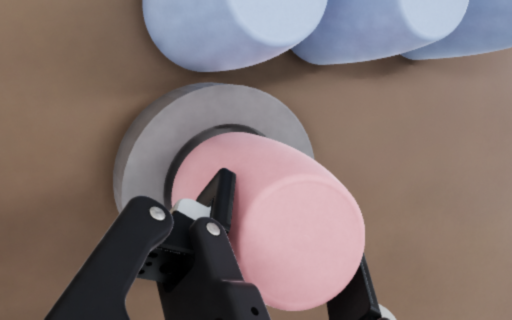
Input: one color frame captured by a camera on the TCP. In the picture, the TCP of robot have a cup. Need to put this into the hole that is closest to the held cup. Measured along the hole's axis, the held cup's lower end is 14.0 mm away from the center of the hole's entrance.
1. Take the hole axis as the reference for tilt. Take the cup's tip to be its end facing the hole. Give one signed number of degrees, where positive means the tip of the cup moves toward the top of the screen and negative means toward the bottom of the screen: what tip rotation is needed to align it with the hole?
7

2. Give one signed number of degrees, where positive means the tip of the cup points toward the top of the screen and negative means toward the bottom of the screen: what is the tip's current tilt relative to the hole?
-7

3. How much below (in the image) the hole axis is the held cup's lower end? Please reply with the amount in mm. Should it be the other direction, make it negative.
1

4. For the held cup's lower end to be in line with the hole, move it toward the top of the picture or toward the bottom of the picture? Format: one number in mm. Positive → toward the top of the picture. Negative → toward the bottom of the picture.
1

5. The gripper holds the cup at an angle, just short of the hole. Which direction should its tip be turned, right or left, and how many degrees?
Left, 9 degrees

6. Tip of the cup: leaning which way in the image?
Right
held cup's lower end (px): (236,196)
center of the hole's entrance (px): (228,189)
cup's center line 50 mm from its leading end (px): (261,213)
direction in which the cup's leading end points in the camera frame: [-0.29, -0.09, 0.95]
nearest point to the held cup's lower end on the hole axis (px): (237,195)
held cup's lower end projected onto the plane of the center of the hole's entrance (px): (227,190)
